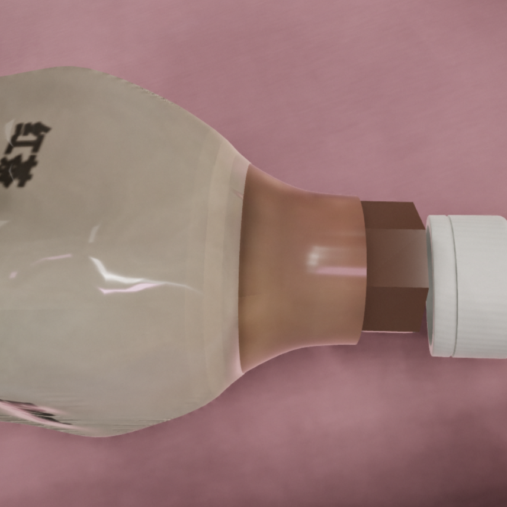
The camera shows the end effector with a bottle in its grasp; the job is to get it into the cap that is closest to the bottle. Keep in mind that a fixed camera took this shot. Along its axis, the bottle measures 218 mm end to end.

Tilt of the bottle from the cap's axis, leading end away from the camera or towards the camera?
away

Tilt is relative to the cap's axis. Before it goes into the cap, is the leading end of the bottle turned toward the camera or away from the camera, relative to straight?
away

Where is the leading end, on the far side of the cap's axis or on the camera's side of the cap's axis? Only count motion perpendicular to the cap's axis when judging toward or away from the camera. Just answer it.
camera's side

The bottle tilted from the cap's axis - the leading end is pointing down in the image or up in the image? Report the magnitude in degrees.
down, 1°

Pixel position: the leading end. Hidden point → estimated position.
[409, 268]

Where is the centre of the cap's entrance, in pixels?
[428, 284]

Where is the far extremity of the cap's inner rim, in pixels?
[425, 283]

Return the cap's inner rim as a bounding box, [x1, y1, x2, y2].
[425, 224, 433, 346]

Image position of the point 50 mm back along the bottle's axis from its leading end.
[150, 262]

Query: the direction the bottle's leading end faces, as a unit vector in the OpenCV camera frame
[1.00, 0.03, -0.01]

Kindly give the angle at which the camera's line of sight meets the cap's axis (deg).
87°

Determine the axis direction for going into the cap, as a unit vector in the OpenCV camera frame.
[0.97, -0.01, -0.24]

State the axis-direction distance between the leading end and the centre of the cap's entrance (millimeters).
4.5 mm

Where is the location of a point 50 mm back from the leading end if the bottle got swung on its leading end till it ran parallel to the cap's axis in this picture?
[171, 265]

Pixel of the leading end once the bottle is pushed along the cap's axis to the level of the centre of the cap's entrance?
[434, 269]
